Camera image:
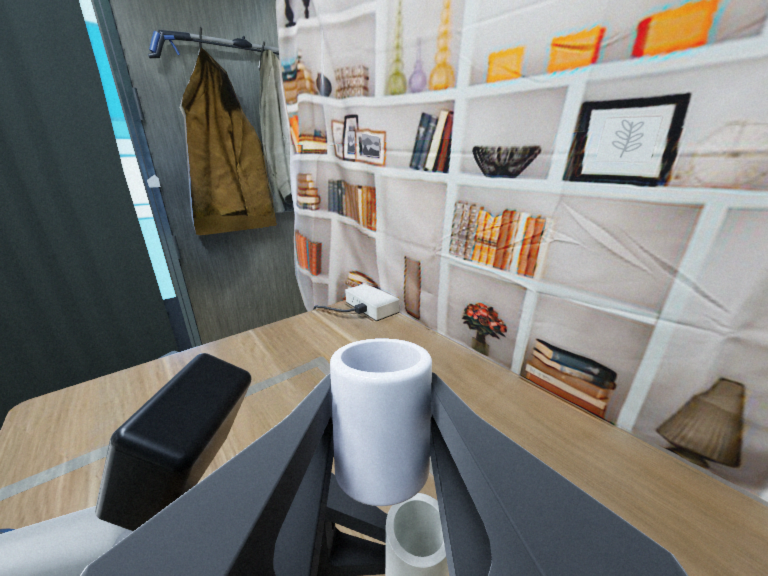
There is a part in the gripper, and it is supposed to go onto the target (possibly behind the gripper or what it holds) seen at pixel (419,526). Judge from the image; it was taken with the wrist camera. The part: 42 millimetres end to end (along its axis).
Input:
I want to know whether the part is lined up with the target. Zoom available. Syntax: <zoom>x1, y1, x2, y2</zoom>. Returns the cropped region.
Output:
<zoom>190, 206, 560, 576</zoom>
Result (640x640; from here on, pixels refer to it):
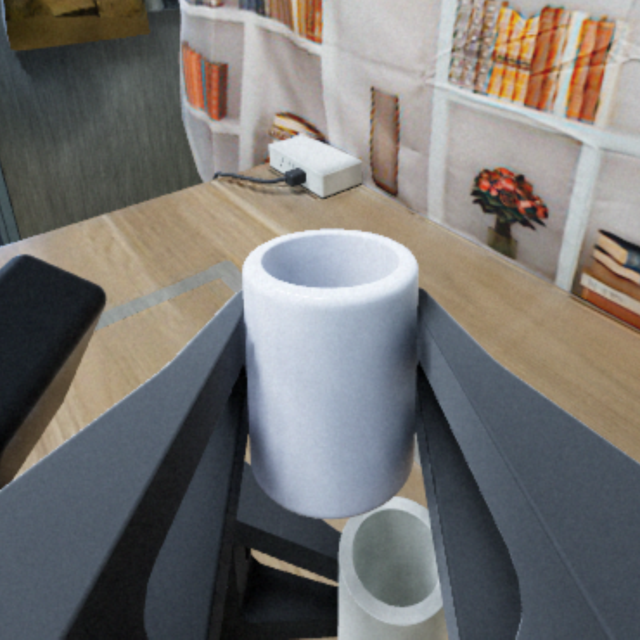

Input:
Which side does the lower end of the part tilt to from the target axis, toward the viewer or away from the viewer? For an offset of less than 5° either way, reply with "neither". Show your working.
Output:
Lower end at (332, 451)
30 mm back along its center line: (331, 316)
If it were straight, that would be at (331, 336)
The difference has a component of 23.3 px away from the viewer
At about 3.73 px/mm, that's 23.3 / 3.73 = 6.2 mm
Its back end leans asin(6.2 / 30) = 12° that way, so its lower end points toward the viewer
=> Toward

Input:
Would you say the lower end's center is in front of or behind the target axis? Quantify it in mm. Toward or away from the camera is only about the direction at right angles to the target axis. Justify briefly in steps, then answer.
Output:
Lower end at (332, 451), target at (396, 553)
Gap along the axis ≈ 29.9 mm
Pushed straight on, it lands at (333, 543)
Its miss has a component of 4.6 px away from the viewer
Scale that way ≈ 4.83 px/mm
Offset = 4.6 / 4.83 = 1.0 mm
=> Behind, 1.0 mm

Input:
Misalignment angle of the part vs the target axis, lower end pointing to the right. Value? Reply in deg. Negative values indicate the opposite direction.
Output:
+1

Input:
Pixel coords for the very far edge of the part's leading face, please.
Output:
(338, 398)

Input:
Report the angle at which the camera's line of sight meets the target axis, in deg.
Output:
30°

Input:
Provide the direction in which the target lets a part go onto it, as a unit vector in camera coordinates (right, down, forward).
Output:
[0.00, 0.92, 0.38]

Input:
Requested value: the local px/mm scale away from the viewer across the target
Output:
4.9

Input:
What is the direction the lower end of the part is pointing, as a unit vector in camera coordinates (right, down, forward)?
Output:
[0.01, 0.98, 0.18]
